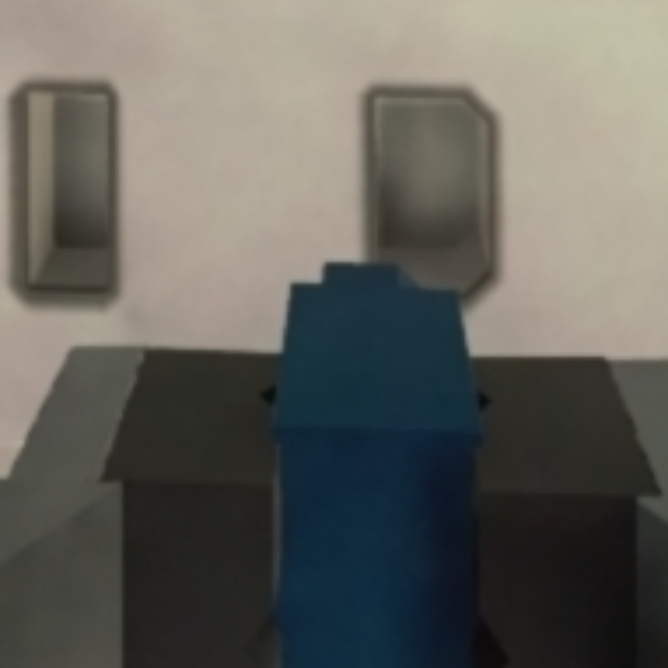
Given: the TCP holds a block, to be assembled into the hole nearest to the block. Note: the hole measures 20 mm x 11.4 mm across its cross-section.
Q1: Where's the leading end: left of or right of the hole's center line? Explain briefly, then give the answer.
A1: Leading end at [372, 367], hole at [433, 198]
Gap along the axis ≈ 26.5 mm
Pushed straight in, it lands at [372, 232]
Its miss has a component of 62.9 px left
Scale that way ≈ 10.0 px/mm
Offset = 62.9 / 10.0 = 6.3 mm
Final answer: left
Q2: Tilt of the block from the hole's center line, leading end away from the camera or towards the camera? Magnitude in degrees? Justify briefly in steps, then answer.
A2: If it were straight, the block would be seen about 27° from end-on
It's seen about 29° from end-on
Its tail end leans 29 - 27 = 2° away from the camera, so its leading end points towards the camera
Final answer: towards, 2 degrees
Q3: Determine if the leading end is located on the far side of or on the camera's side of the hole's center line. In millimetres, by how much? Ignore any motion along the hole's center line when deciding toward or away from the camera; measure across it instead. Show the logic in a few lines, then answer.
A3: Leading end at [372, 367], hole at [433, 198]
Gap along the axis ≈ 26.5 mm
Pushed straight in, it lands at [372, 232]
Its miss has a component of 31.1 px away from the camera
Scale that way ≈ 10.02 px/mm
Offset = 31.1 / 10.02 = 3.1 mm
Final answer: far side, 3.1 mm
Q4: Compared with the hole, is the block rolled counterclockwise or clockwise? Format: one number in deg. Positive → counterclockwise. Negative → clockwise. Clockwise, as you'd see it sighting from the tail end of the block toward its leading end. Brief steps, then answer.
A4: Across its leading end, its midline runs from [322, 366] to [423, 369]
Matched to the hole, that would run from [322, 367] to [423, 368]
So it's rolled about 1° clockwise
Final answer: -1
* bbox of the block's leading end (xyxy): [321, 261, 424, 473]
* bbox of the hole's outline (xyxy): [375, 98, 491, 298]
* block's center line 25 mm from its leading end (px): [378, 603]
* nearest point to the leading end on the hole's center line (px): [450, 324]
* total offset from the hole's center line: 7.0 mm
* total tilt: 2 degrees
